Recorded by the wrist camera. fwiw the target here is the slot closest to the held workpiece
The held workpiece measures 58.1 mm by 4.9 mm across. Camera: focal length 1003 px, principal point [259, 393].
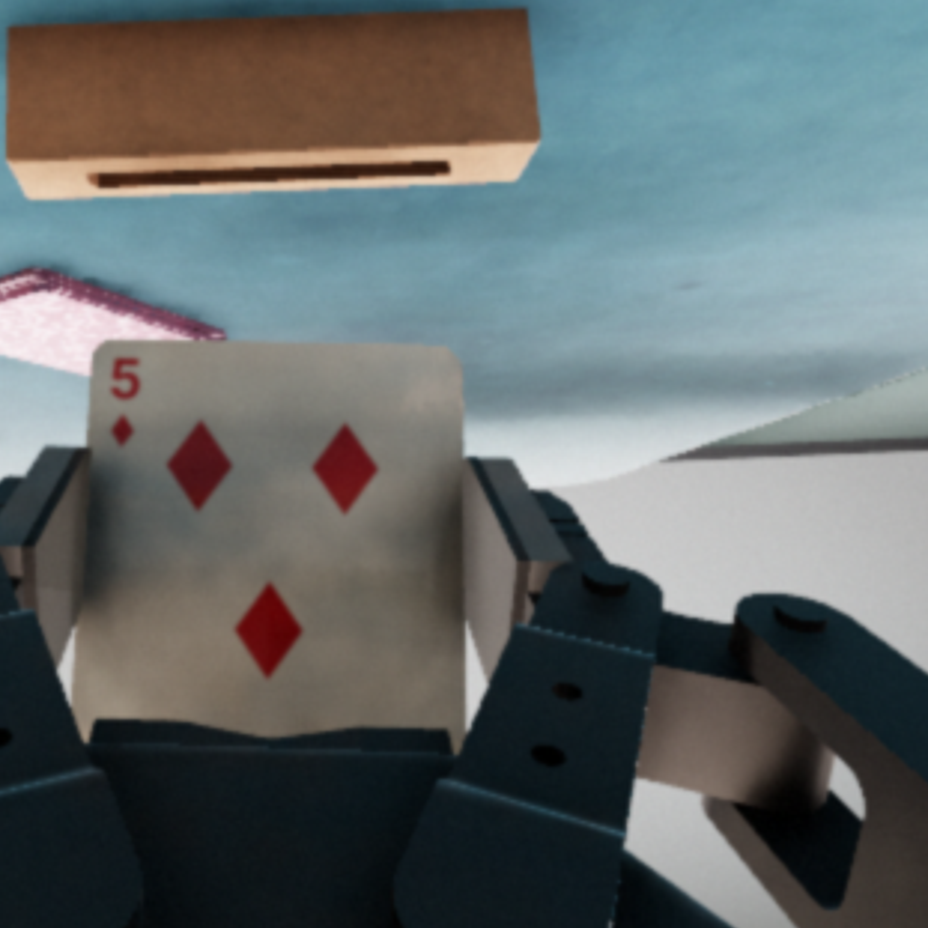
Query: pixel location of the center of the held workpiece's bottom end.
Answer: [278, 343]

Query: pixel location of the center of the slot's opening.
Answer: [271, 174]

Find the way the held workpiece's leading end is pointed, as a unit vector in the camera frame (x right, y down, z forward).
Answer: [0.03, -0.98, 0.20]

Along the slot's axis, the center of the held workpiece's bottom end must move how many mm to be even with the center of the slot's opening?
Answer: 28 mm

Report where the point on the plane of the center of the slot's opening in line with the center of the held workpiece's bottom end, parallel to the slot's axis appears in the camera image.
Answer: [270, 179]

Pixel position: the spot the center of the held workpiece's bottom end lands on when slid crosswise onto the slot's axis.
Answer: [279, 340]

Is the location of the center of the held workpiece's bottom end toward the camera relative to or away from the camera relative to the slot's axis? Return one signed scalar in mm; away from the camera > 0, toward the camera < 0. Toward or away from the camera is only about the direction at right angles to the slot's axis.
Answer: 2

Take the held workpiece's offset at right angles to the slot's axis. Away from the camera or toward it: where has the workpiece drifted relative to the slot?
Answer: Away from it

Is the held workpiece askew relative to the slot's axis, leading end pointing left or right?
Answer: Right

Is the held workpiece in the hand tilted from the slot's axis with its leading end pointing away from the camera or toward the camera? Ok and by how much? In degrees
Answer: 1 degree toward
